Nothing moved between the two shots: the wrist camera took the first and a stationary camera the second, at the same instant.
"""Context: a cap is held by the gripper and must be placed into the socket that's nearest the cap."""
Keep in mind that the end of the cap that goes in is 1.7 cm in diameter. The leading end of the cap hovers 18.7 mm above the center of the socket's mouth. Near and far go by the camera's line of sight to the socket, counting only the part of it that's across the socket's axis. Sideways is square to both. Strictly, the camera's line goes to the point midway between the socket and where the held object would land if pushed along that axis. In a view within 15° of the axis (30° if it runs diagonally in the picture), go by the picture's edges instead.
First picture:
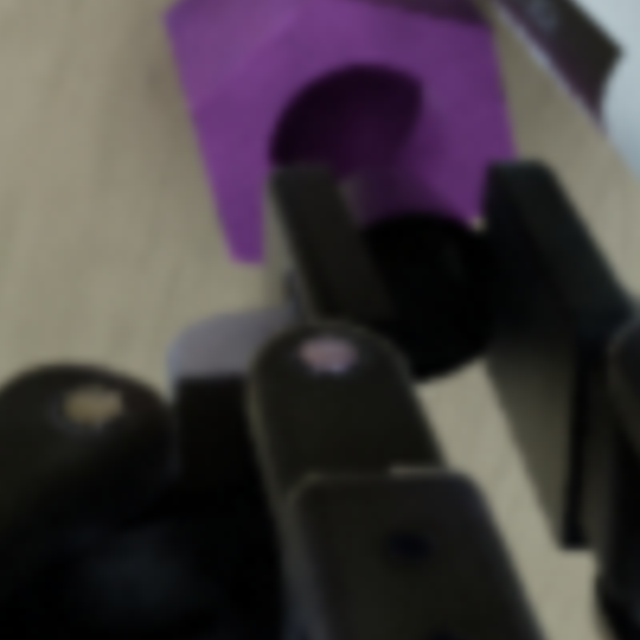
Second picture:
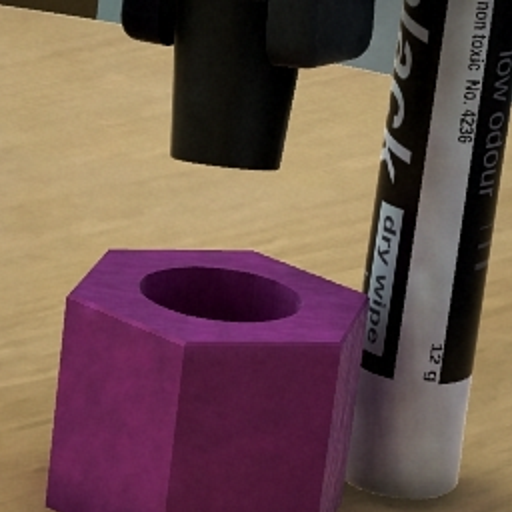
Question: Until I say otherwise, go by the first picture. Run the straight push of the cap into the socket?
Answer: No. Swing the cap's rear end 13° to the far side, pivoting on its leading end. Then push it straight in.
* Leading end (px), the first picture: [383, 228]
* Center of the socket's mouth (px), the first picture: [359, 147]
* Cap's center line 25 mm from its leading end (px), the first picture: [420, 308]
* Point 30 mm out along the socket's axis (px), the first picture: [420, 272]
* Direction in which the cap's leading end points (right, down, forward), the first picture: [-0.01, -0.17, 0.99]
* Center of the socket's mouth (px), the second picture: [221, 294]
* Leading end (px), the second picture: [224, 164]
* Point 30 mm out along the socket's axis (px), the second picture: [246, 84]
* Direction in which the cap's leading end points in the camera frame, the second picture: [-0.11, 0.98, 0.16]
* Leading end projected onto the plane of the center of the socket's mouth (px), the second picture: [209, 293]
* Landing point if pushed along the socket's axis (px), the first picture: [348, 154]

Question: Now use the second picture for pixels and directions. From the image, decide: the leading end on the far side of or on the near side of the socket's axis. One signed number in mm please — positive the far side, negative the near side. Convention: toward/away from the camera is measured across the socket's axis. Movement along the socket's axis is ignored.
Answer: 0
